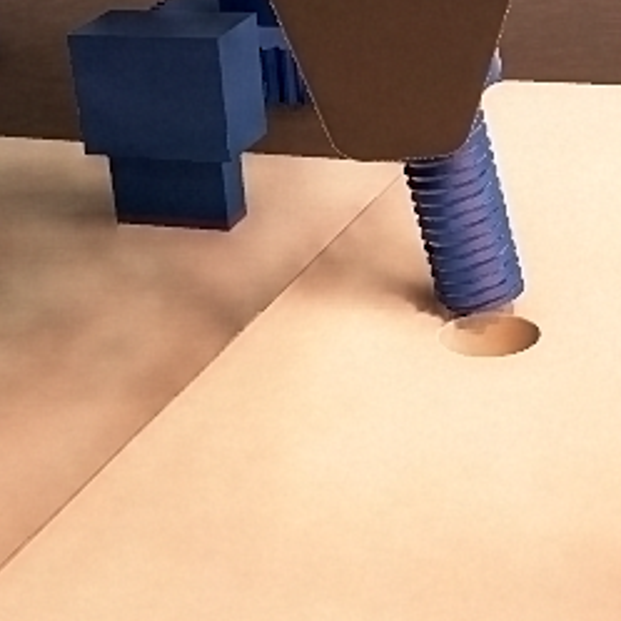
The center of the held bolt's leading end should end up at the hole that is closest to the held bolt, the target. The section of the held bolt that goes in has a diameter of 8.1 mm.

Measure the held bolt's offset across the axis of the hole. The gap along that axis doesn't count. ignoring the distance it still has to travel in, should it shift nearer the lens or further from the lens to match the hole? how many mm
nearer the lens, 5.0 mm
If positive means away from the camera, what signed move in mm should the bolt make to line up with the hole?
-5.0 mm
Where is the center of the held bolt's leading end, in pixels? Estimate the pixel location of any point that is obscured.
(481, 293)
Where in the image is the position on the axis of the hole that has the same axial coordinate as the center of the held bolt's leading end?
(488, 315)
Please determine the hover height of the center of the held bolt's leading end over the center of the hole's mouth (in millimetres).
1.8 mm
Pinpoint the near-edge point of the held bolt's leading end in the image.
(482, 313)
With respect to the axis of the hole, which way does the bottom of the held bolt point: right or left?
right
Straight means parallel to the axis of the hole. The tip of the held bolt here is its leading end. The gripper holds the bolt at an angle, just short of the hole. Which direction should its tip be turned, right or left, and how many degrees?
Left, 11 degrees
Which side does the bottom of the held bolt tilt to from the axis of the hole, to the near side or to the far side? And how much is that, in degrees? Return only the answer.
far side, 3 degrees
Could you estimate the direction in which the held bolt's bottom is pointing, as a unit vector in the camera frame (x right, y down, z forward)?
[0.28, 0.84, 0.47]
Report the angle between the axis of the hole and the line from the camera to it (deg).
64 degrees
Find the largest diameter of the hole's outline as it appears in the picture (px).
100 px
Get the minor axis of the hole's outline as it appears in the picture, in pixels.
43 px
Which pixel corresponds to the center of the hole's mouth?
(488, 333)
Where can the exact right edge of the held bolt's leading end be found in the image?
(525, 284)
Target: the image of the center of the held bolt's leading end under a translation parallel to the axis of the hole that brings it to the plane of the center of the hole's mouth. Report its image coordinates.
(481, 310)
